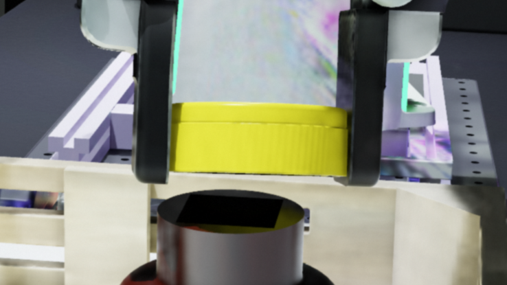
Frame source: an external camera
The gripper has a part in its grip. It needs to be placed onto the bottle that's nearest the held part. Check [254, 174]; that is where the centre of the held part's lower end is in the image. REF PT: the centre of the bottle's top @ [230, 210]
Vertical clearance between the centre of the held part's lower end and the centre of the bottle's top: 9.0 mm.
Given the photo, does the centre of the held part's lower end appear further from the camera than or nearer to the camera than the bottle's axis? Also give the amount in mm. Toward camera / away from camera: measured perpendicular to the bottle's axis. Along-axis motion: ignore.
1.9 mm nearer

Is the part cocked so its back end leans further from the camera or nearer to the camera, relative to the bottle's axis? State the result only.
further

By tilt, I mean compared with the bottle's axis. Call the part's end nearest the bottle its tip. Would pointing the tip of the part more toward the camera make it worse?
Yes

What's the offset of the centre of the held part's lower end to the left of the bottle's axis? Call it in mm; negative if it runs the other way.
-4.9

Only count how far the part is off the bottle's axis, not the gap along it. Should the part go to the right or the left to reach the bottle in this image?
The left

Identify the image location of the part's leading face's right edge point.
[348, 176]

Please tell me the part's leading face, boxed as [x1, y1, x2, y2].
[161, 171, 347, 176]

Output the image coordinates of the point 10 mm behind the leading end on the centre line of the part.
[256, 127]

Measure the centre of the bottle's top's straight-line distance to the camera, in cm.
35.1 cm

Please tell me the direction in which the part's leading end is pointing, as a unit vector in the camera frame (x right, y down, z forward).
[-0.03, 1.00, -0.02]

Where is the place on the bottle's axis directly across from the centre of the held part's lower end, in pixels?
[231, 171]

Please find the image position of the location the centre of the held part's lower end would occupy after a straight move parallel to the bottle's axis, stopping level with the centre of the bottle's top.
[253, 213]
